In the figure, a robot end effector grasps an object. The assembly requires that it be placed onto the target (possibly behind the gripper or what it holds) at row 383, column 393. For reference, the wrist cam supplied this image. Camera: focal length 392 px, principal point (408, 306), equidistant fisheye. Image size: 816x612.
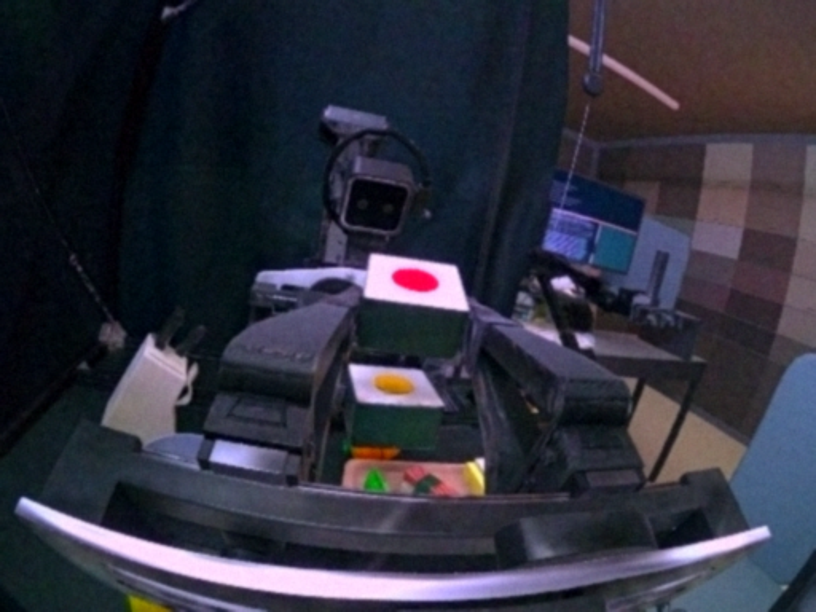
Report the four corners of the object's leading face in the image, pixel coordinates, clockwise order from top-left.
(364, 297), (446, 308), (456, 361), (355, 349)
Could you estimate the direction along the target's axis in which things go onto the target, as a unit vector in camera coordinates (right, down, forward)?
[-0.19, 0.96, 0.22]
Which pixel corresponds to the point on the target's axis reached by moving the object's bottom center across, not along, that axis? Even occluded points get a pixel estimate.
(405, 324)
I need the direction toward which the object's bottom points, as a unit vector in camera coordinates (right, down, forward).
[-0.16, 0.85, 0.50]
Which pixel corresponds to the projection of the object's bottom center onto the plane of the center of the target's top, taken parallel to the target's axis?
(394, 386)
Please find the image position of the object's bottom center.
(406, 326)
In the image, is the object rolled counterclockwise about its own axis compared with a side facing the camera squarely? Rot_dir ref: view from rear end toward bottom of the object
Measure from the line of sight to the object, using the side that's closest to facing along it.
Yes
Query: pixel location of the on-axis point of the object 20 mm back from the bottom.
(414, 283)
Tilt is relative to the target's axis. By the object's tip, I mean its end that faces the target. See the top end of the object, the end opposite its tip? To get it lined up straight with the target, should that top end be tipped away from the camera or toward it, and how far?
Away from the camera, 18 degrees.
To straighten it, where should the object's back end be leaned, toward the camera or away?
It should be leaned away from the camera.
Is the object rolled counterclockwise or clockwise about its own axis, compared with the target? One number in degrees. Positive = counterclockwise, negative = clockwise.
-10
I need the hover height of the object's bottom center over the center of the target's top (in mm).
27.4 mm
